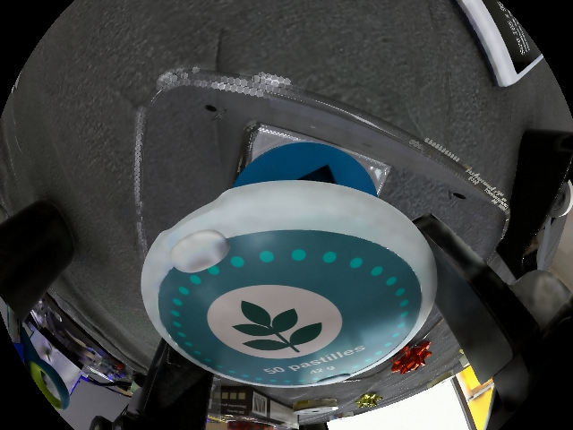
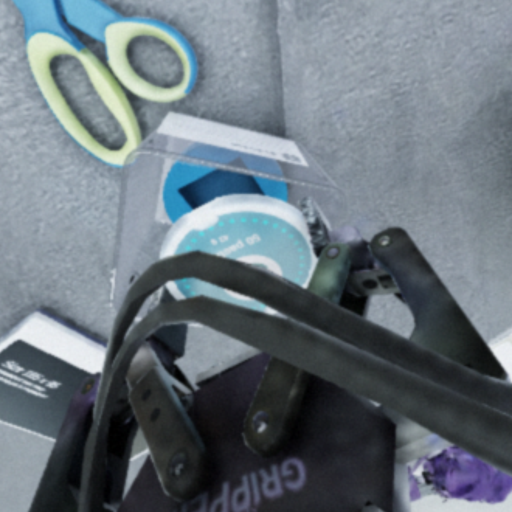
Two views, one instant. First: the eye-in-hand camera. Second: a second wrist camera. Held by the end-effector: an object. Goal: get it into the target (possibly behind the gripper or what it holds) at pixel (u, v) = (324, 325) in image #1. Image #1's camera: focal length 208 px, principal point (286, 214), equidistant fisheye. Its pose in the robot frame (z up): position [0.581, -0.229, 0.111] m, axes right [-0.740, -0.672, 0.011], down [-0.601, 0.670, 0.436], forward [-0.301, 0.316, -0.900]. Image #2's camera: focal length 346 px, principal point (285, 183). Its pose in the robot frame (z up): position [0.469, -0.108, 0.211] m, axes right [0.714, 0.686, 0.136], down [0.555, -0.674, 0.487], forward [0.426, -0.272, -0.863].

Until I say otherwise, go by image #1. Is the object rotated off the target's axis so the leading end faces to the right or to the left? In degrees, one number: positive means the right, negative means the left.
0
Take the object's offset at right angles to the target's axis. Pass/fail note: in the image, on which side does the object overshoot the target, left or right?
Left
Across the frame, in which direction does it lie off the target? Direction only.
left
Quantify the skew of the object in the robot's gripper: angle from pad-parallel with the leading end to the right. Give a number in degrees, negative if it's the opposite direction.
0
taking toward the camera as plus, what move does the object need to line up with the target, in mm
-2.5 mm
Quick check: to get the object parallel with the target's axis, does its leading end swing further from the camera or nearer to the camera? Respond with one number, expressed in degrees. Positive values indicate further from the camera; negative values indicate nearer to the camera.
0
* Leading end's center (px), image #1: (290, 329)
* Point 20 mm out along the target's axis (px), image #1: (335, 393)
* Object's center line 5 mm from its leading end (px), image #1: (290, 345)
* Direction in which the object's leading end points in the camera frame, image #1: [-0.01, -0.43, 0.90]
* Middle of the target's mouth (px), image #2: (223, 258)
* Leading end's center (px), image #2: (243, 261)
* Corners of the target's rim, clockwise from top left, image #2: (130, 150), (347, 195), (286, 331), (111, 314)
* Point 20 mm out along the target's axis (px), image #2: (223, 288)
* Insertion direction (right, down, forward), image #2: [-0.14, -0.49, 0.86]
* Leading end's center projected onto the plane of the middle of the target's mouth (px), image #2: (243, 258)
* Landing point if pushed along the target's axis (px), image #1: (290, 324)
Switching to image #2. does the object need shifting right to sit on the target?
no
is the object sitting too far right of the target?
yes
